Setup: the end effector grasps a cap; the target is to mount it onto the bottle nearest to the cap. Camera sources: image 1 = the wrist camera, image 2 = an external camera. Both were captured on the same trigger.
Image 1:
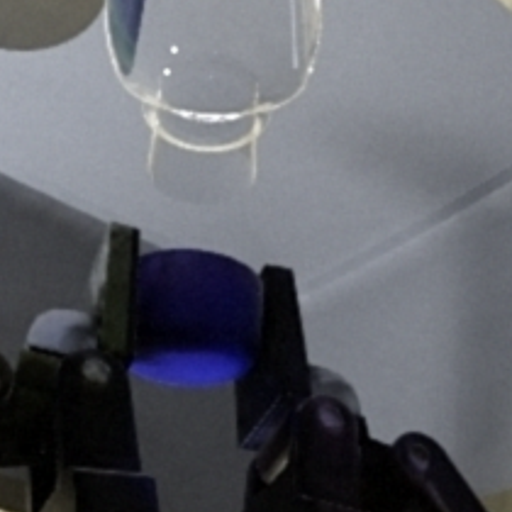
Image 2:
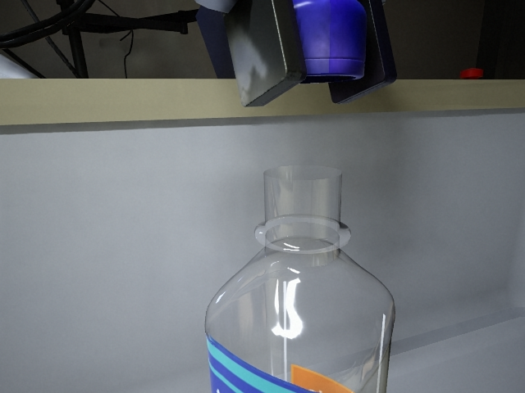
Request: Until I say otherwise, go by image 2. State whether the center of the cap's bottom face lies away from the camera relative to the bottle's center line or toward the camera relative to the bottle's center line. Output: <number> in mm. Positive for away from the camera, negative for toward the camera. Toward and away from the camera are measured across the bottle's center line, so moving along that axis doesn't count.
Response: -1.2
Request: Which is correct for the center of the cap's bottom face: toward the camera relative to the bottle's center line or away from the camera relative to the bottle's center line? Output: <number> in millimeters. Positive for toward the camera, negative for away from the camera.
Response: 1.2
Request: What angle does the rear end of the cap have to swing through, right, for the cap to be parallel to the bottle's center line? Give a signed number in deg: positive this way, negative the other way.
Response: 0.1
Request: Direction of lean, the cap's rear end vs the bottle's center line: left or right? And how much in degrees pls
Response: 0.1 deg left
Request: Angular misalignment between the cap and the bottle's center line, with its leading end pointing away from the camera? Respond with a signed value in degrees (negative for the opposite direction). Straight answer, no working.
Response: 0.4
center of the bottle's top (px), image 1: (206, 115)
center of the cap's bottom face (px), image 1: (191, 283)
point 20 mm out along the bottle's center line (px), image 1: (200, 178)
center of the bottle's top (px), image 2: (301, 224)
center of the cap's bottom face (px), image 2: (310, 80)
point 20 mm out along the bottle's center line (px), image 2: (302, 167)
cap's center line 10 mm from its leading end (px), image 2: (310, 43)
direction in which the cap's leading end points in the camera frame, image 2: [0.03, 0.96, 0.27]
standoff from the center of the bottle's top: 46.8 mm
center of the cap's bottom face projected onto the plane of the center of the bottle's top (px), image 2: (308, 226)
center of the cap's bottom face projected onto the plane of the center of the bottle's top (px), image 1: (205, 121)
